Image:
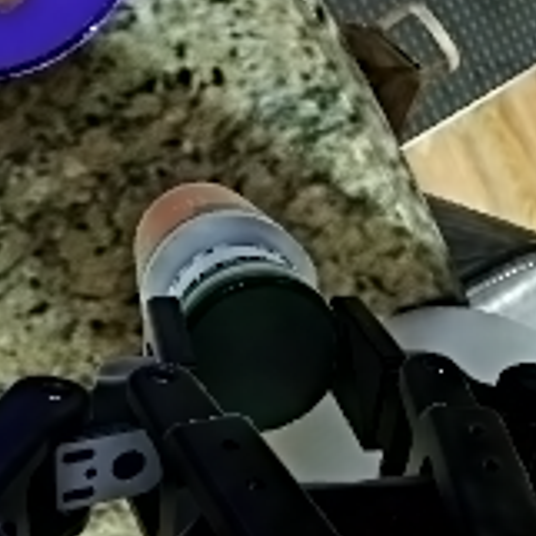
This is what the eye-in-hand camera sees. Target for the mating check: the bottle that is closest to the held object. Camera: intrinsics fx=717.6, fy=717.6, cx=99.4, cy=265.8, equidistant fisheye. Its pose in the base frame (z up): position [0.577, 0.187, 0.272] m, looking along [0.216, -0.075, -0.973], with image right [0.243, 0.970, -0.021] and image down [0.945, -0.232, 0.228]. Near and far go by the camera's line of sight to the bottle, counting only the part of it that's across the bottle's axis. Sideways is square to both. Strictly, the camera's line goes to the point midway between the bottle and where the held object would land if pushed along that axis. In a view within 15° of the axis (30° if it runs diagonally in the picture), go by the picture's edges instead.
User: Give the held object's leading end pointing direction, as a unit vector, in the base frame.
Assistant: [-0.08, 0.01, -1.00]

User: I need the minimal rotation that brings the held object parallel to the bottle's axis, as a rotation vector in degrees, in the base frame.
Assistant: [0, -5, 0]

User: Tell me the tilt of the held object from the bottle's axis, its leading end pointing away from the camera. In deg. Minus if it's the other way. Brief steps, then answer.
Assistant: Leading end at [249, 336]
10 mm back along its center line: [257, 353]
If it were straight, that would be at [257, 350]
The difference has a component of 3.0 px away from the camera
At about 4.0 px/mm, that's 3.0 / 4.0 = 0.8 mm
Its rear end leans asin(0.8 / 10) = 5° that way, so its leading end points toward the camera
So: -5

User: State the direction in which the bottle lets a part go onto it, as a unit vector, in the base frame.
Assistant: [0.00, 0.00, -1.00]
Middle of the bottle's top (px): [246, 329]
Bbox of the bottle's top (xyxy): [171, 256, 318, 397]
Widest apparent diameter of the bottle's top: 149 px
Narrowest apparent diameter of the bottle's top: 137 px
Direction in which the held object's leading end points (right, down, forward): [0.01, -0.30, 0.95]
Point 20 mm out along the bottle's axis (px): [261, 357]
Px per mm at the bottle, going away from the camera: 3.7
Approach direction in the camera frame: [0.02, -0.23, 0.97]
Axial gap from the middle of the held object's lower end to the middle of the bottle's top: 6.0 mm
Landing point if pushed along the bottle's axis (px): [245, 328]
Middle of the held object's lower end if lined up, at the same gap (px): [250, 337]
